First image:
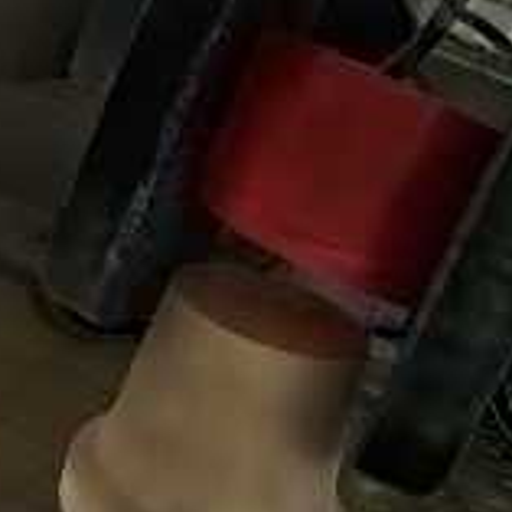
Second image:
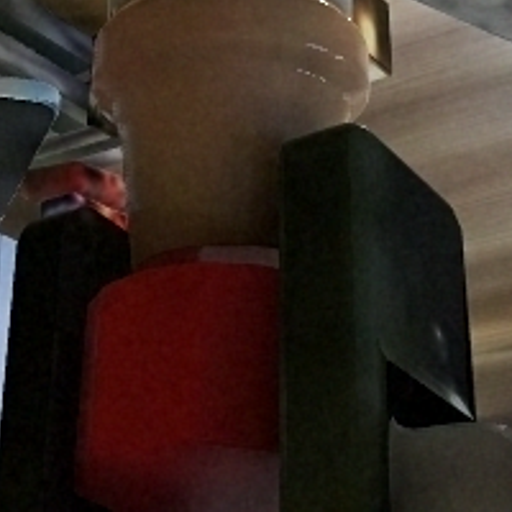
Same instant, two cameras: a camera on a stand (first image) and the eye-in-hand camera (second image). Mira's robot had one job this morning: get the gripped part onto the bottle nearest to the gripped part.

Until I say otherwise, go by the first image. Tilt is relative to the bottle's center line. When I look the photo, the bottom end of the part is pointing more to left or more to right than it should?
left
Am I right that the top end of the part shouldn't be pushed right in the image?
Yes
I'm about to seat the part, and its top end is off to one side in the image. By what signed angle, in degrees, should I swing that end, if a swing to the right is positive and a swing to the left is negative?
-4°
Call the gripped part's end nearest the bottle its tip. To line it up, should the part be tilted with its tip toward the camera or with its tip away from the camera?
Tilt it 6° with its tip away from the camera.
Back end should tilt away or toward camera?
toward
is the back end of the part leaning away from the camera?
yes
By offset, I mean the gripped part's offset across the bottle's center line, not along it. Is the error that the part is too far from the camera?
Yes
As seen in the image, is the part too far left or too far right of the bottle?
Too far right
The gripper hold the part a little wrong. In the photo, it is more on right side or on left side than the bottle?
Right side
